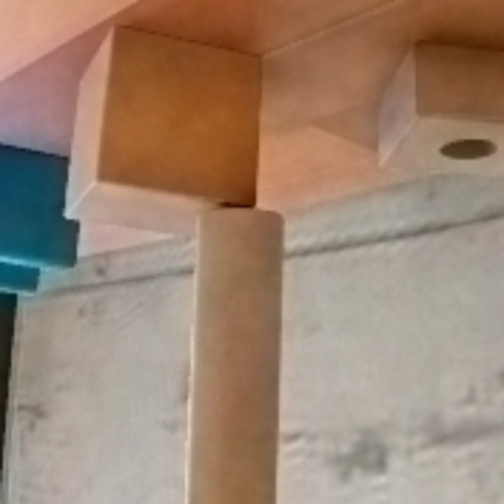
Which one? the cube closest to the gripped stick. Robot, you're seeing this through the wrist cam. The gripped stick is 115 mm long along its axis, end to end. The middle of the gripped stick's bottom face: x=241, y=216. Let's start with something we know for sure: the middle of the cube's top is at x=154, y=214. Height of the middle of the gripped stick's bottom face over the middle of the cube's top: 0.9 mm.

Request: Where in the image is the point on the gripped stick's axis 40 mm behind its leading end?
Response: x=235, y=442
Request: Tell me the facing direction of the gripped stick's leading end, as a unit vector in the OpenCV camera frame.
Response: [0.02, -0.94, 0.34]
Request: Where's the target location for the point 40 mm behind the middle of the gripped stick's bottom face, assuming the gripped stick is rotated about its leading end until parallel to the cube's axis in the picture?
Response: x=230, y=442
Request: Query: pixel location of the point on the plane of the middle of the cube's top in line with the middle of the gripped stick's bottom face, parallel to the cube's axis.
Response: x=241, y=211
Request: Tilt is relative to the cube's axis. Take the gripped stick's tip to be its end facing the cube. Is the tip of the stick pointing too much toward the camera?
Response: Yes
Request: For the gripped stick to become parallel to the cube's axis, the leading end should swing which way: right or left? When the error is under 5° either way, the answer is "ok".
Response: ok
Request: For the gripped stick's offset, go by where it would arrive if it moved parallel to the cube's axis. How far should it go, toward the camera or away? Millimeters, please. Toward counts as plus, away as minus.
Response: -6 mm
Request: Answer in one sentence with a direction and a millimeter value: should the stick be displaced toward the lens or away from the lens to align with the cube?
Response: It should be displaced 6 mm away from the lens.
